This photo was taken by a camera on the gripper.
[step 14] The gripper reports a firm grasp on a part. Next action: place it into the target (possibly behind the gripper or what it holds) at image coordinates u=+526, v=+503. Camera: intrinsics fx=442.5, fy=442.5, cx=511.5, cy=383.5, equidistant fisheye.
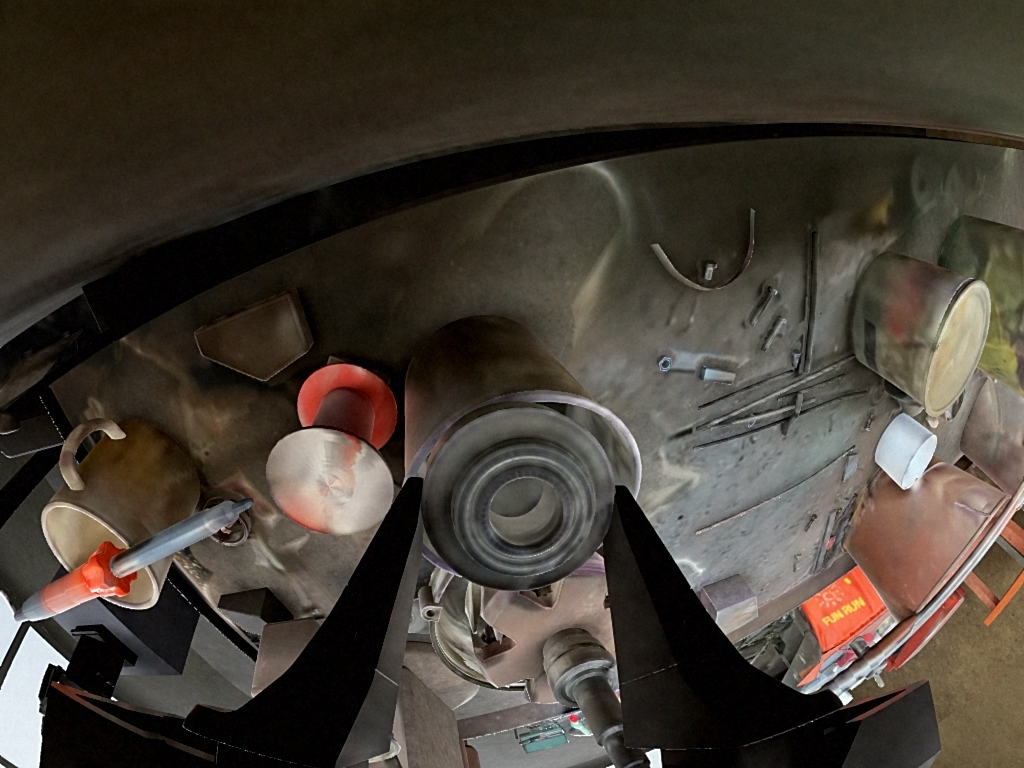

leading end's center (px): (512, 488)
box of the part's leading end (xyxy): [423, 401, 596, 566]
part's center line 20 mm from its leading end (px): (524, 511)
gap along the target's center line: 20 mm
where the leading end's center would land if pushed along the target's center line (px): (499, 449)
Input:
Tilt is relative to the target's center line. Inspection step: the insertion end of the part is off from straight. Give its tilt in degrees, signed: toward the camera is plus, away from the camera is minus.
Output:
-22°
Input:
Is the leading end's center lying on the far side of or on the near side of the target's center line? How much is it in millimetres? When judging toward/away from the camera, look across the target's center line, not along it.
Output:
near side, 26 mm
